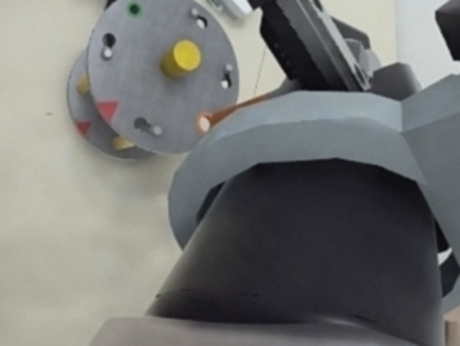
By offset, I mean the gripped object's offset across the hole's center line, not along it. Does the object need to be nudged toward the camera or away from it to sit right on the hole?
Away from it

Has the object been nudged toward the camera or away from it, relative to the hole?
Toward it
